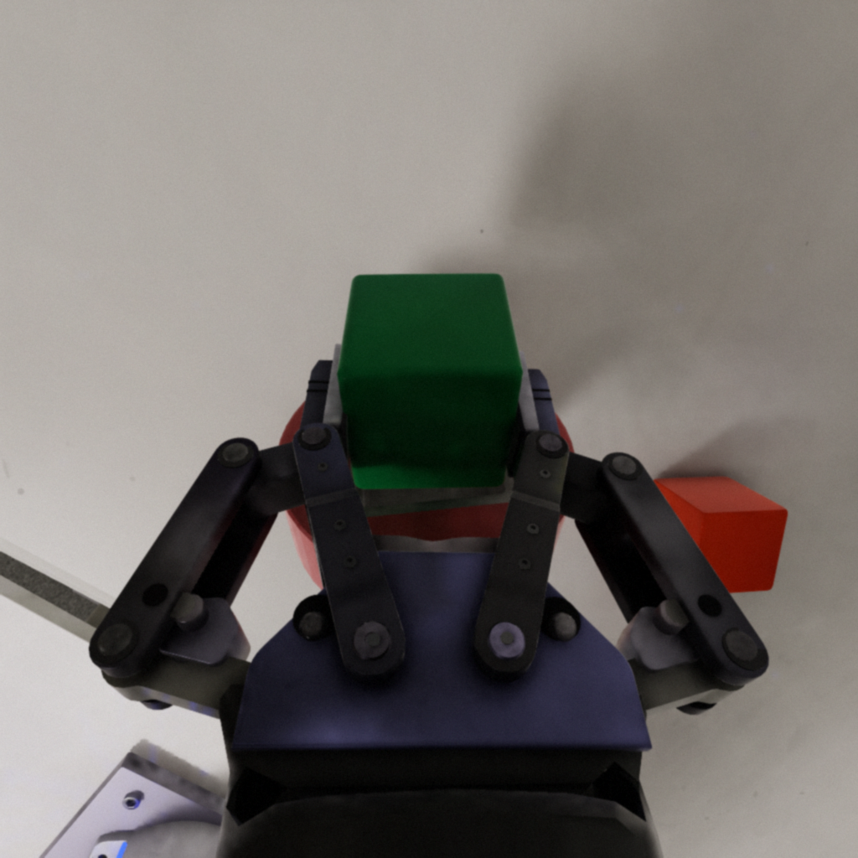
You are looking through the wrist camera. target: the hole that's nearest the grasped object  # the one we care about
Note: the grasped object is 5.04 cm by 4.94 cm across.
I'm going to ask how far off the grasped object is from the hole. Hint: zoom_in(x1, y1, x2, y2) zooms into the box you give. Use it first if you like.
zoom_in(250, 200, 630, 580)
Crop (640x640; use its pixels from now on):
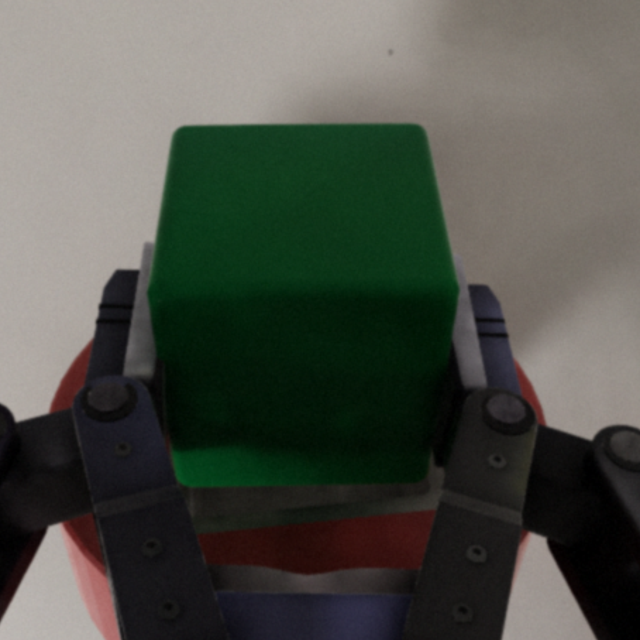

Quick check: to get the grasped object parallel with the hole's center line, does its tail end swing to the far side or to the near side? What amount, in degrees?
far side, 1°
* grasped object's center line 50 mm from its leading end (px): (301, 197)
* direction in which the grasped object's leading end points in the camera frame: [0.00, 0.69, 0.72]

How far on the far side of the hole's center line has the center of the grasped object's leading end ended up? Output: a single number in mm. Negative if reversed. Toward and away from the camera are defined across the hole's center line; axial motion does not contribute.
-4.4
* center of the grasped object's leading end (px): (300, 395)

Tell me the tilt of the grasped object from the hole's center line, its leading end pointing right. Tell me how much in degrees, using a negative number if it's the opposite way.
+1
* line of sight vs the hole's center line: 43°
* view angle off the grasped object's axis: 43°

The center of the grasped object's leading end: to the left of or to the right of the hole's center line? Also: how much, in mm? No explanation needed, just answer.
right, 0.6 mm
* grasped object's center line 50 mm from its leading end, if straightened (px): (305, 196)
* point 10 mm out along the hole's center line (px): (298, 383)
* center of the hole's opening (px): (297, 414)

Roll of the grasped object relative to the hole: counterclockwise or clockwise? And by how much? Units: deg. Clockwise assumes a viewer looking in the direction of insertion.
clockwise, 7°

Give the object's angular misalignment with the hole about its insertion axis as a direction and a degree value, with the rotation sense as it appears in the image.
clockwise 7 deg
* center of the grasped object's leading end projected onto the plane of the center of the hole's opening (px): (299, 429)
